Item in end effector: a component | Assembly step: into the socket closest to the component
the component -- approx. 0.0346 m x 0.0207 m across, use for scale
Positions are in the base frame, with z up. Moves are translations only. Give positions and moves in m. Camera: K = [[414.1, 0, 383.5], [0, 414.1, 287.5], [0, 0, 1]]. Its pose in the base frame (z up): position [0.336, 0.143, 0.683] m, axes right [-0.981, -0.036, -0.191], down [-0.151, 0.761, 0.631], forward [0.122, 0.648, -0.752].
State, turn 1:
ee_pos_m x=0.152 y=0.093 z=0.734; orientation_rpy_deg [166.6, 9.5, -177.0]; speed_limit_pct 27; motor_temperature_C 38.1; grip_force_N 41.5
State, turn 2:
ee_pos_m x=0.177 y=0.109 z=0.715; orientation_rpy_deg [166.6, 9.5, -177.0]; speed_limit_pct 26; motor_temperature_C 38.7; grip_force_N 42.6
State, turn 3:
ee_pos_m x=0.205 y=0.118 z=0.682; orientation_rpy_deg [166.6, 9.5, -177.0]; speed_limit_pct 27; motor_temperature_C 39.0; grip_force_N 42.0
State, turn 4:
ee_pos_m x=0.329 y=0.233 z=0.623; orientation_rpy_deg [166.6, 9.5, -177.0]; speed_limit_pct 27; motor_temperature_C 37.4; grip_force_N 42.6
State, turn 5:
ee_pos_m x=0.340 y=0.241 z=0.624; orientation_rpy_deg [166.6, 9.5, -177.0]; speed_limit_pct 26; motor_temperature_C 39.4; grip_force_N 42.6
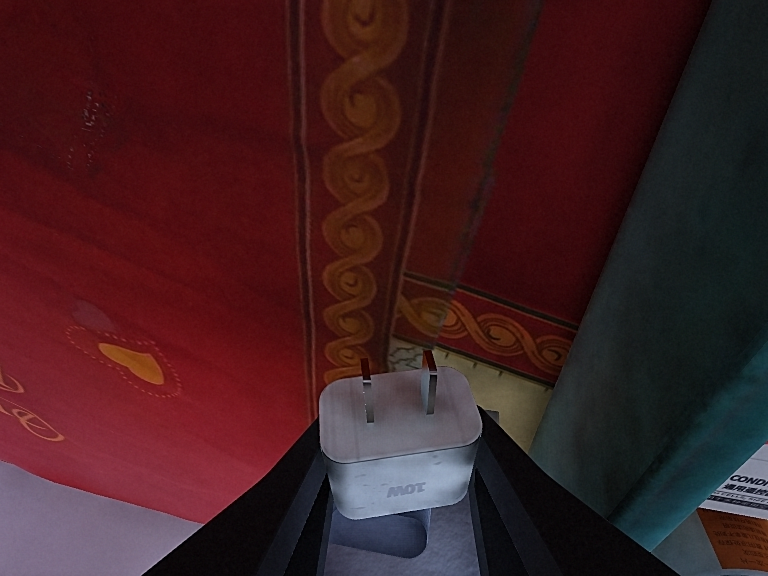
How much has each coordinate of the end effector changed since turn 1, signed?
x=0.188 y=0.148 z=-0.110
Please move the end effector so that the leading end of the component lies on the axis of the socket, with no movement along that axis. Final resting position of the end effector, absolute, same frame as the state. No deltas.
x=0.348 y=0.241 z=0.626
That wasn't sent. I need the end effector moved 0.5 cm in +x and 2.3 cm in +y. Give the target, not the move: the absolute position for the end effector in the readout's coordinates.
x=0.345 y=0.264 z=0.624
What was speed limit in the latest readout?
26%
